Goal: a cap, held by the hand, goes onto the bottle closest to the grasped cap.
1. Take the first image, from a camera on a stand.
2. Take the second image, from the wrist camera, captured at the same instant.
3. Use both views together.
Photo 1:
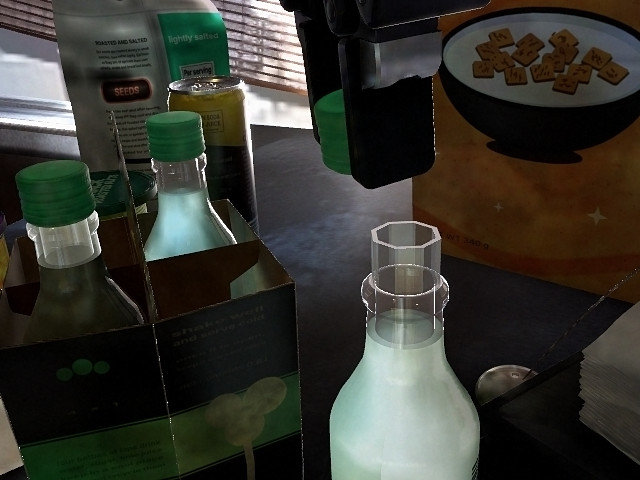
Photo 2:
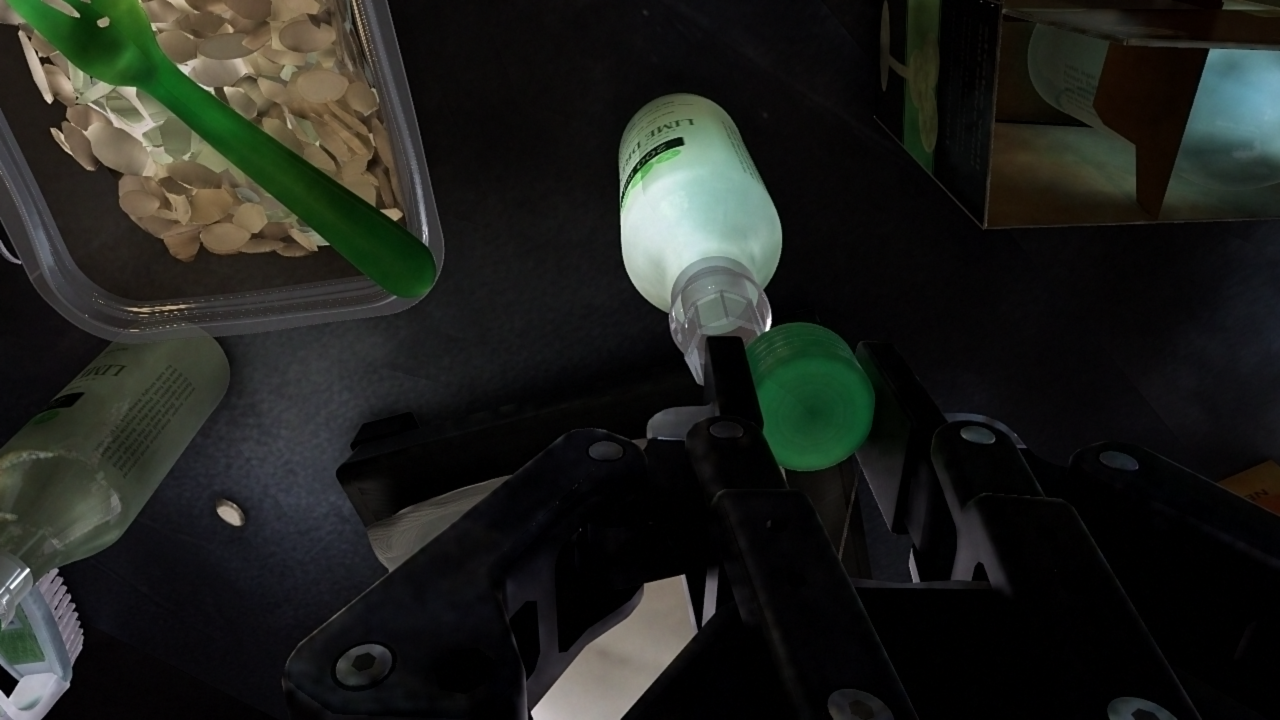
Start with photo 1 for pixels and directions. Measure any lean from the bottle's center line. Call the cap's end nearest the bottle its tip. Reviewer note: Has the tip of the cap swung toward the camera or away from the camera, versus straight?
The tip has swung 6° away from the camera.
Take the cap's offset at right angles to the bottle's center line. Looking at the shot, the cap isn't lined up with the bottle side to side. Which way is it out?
Left
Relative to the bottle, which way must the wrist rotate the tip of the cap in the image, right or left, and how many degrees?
Left, 8 degrees
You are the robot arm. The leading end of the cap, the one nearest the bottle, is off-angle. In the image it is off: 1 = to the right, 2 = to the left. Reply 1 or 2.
1
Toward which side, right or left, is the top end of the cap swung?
left
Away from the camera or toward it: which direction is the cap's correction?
Toward the camera.
